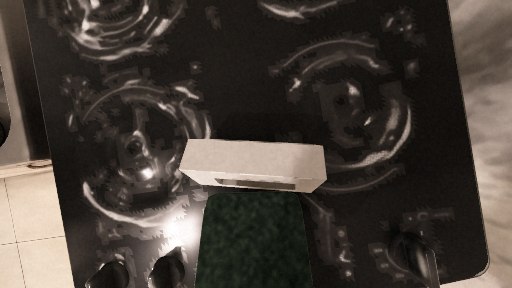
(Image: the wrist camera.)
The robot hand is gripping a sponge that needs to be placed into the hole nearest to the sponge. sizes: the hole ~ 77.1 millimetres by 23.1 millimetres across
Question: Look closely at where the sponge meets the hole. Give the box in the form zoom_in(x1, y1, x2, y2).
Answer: zoom_in(150, 108, 330, 288)
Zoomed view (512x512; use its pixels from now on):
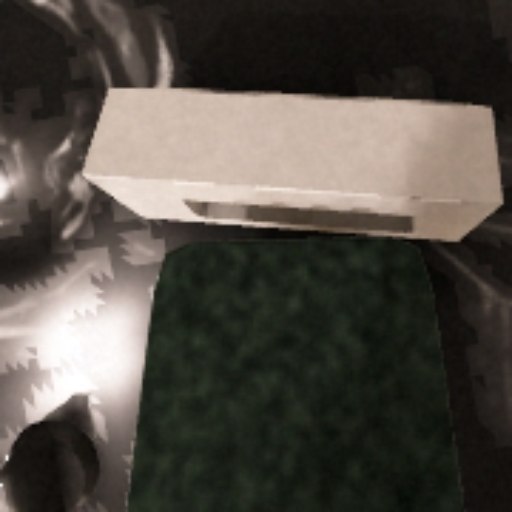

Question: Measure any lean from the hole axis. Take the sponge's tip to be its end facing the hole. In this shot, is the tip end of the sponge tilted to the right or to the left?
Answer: It's tilted to the left.

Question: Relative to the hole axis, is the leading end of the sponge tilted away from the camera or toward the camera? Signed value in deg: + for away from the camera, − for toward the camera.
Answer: +1

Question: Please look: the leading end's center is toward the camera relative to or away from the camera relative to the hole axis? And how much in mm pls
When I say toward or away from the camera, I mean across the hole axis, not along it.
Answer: Hard to tell from this view: probably between 14.0 mm toward and 2.0 mm away. I'd look again from closer, or from another side.

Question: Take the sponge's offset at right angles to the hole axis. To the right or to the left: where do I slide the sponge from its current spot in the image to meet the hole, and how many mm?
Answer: To the right, 2.2 mm

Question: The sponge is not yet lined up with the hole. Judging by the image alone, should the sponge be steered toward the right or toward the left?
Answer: Toward the right
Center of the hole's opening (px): (302, 217)
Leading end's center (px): (292, 243)
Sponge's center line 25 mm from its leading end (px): (293, 336)
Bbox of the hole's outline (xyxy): [180, 199, 426, 233]
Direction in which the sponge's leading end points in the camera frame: [-0.02, -0.88, 0.48]
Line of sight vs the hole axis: 76 degrees
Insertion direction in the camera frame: [0.09, -0.88, 0.46]
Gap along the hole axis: 11.0 mm
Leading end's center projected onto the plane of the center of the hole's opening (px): (296, 207)
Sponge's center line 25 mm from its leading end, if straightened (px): (284, 336)
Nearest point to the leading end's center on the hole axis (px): (299, 251)
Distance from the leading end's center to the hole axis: 11.4 mm
